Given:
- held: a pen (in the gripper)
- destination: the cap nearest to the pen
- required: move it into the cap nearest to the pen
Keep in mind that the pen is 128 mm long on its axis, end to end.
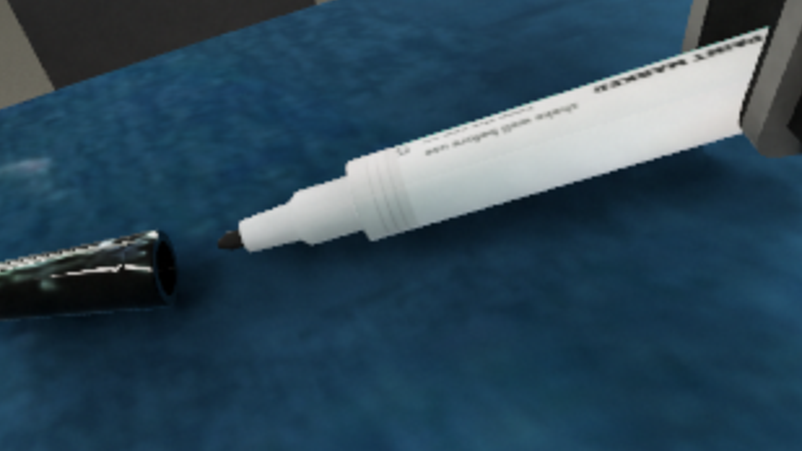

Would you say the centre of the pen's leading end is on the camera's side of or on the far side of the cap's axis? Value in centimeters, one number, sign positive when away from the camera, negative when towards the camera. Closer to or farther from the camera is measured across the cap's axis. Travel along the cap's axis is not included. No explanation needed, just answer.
0.0

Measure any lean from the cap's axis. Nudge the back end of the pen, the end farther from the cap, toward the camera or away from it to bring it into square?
Away from it

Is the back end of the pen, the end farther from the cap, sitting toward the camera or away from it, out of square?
Toward the camera

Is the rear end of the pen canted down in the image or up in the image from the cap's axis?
up

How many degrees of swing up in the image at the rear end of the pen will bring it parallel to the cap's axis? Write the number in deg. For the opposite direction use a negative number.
-8
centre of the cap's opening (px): (166, 268)
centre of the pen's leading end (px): (218, 244)
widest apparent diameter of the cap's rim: 55 px
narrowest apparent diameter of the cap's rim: 18 px
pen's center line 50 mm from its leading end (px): (450, 173)
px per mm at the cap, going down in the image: 4.7
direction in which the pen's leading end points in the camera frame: [-0.93, 0.28, 0.22]

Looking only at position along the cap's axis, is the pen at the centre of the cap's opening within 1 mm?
no
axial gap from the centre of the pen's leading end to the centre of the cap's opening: 1.2 cm
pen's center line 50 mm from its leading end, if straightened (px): (457, 209)
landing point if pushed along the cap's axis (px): (164, 252)
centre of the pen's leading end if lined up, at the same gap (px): (220, 260)
